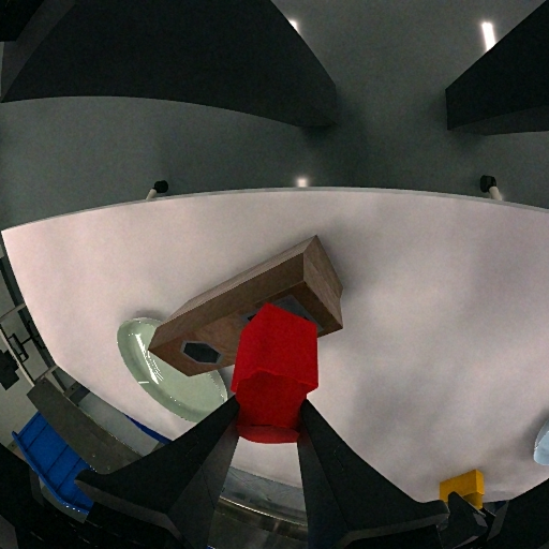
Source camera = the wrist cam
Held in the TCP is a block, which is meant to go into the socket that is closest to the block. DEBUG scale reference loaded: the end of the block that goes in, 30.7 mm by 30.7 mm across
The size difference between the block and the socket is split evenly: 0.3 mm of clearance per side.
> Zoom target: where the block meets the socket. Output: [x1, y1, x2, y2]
[140, 260, 420, 540]
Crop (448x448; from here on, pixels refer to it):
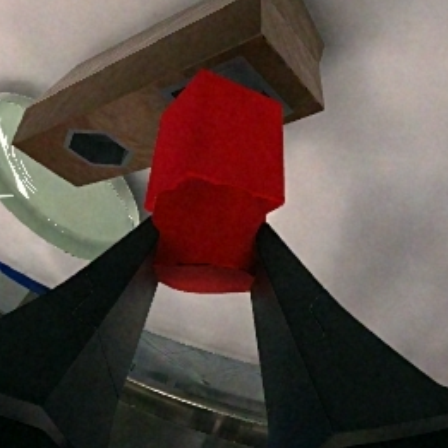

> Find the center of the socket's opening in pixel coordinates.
(227, 102)

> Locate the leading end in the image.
(219, 110)

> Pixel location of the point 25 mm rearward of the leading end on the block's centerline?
(214, 174)

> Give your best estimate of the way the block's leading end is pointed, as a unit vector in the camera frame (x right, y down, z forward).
[0.07, -0.65, 0.76]

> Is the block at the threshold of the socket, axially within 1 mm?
No

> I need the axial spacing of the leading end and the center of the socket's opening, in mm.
13.8

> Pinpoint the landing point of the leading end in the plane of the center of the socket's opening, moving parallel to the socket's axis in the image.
(222, 80)

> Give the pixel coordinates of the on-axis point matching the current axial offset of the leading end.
(225, 132)

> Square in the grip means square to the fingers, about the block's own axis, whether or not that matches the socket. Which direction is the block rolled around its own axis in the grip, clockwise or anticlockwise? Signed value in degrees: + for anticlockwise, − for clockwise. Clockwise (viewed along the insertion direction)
-29

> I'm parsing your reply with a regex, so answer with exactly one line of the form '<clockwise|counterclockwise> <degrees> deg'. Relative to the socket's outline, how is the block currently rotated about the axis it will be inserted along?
counterclockwise 24 deg

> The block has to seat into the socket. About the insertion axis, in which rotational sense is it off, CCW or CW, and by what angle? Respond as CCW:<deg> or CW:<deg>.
CCW:24

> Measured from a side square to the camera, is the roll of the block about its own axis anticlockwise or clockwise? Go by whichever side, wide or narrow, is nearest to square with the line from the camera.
Clockwise

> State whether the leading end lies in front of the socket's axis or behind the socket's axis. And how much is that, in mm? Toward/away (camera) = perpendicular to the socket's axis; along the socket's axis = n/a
12.8 mm in front

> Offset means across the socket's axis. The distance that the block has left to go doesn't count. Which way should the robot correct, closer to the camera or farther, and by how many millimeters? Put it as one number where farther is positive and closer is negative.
+12.8 mm

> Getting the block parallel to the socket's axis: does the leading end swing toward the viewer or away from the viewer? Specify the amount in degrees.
0 degrees
